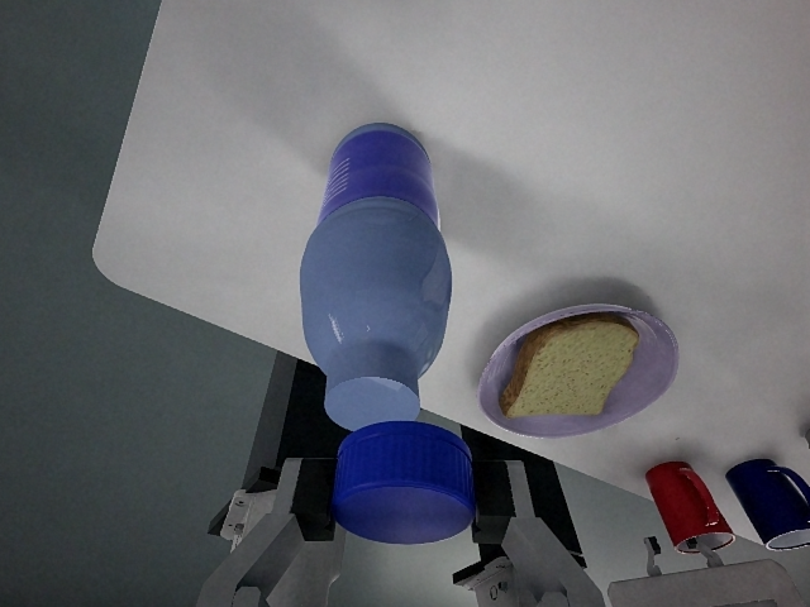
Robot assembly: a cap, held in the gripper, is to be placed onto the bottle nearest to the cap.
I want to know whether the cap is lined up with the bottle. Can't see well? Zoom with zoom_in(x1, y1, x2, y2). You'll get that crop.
zoom_in(260, 310, 520, 570)
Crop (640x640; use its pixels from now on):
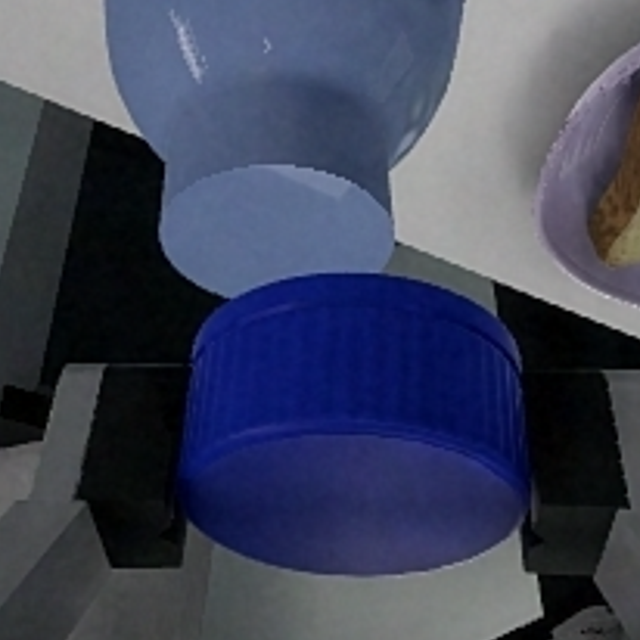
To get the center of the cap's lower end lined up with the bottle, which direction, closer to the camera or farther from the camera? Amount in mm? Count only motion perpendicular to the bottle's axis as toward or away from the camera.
9 mm farther
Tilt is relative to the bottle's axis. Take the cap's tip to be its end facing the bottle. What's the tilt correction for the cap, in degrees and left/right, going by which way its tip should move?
3.5° left
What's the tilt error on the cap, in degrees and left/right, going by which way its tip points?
3.5° right
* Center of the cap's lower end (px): x=355, y=364
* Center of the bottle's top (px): x=277, y=241
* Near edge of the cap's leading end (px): x=360, y=268
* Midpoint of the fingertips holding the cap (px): x=355, y=381
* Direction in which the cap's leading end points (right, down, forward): [0.03, -0.65, 0.76]
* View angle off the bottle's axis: 54.3°
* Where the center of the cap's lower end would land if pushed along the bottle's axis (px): x=350, y=203
